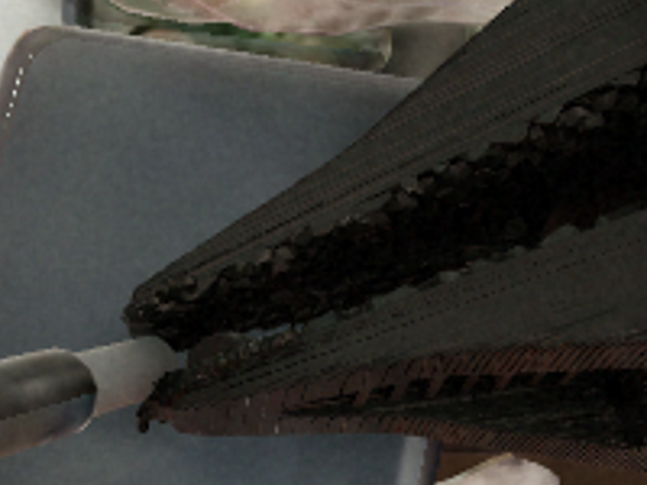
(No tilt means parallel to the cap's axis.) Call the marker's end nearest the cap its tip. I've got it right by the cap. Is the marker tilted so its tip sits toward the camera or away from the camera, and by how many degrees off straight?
Tip away from the camera, 8°
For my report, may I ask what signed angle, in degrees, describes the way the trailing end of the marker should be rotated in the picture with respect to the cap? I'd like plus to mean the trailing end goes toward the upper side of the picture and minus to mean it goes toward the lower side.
+13°
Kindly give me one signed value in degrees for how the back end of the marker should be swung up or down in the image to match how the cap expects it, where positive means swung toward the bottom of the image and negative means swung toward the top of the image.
-13°
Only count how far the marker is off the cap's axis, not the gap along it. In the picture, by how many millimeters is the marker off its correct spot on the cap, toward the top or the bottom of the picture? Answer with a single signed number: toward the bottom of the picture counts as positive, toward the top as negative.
+2.0 mm
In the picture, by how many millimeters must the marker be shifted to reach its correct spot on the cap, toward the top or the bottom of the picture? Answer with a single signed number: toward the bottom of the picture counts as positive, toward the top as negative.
-2.0 mm
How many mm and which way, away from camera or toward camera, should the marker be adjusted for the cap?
3.0 mm toward the camera.
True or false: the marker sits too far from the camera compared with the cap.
True
